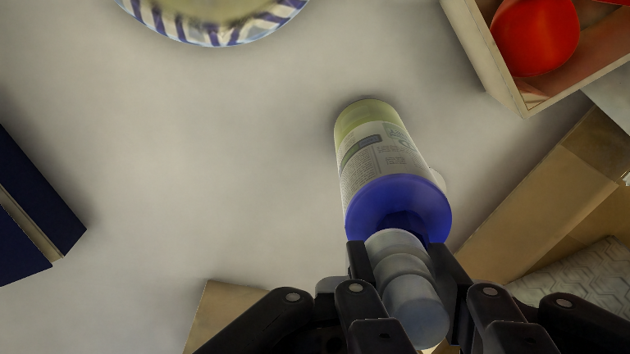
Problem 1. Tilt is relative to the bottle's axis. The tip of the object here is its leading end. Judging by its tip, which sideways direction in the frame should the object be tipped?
Right

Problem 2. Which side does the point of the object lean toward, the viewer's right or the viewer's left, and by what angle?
The viewer's left, 4°

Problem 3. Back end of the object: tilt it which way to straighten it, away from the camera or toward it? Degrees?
Away from the camera, 14°

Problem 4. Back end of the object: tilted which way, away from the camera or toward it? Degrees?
Toward the camera, 14°

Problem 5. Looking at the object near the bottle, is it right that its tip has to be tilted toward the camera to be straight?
Yes

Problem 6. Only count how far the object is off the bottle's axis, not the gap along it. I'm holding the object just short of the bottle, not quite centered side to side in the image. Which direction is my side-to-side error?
Leftward.

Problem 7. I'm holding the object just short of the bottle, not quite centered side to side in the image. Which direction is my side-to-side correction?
Rightward.

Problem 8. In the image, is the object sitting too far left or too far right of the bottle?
Left

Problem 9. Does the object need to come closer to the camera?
No.
